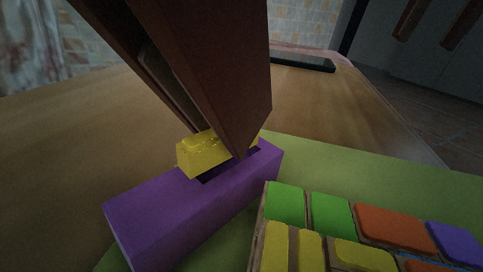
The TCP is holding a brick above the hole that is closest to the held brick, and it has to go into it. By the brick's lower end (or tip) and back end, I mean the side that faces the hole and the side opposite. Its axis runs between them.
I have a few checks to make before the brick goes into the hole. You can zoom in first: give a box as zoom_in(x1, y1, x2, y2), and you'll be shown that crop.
zoom_in(100, 90, 280, 270)
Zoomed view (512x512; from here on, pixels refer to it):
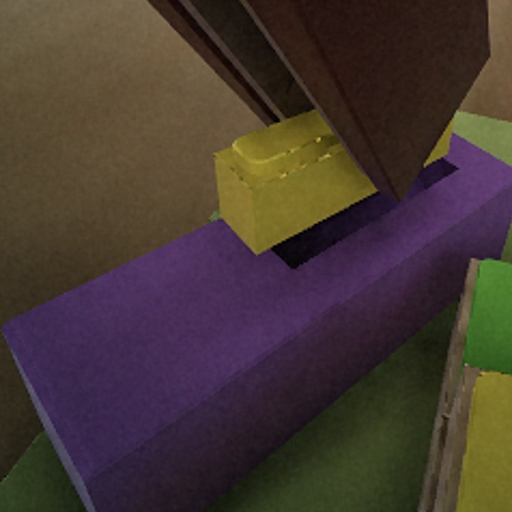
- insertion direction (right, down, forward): [-0.11, 0.83, 0.55]
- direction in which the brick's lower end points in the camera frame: [-0.10, 0.82, 0.56]
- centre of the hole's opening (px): (365, 196)
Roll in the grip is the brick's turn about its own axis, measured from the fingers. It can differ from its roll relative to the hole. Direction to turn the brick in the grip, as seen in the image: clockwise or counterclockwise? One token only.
counterclockwise
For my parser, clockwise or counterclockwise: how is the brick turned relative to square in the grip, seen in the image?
clockwise
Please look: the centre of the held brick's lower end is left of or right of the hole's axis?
left
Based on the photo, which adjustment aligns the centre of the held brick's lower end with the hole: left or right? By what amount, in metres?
right, 0.0029 m
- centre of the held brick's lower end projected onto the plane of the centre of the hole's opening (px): (343, 215)
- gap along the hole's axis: 0.0060 m
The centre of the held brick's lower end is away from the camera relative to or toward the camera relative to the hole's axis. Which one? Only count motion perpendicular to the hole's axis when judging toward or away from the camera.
toward
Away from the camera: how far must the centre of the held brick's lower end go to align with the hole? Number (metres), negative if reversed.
0.0045
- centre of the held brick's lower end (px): (345, 182)
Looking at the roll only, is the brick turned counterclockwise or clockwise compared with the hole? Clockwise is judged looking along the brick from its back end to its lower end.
clockwise
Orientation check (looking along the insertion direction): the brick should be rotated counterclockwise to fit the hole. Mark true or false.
True
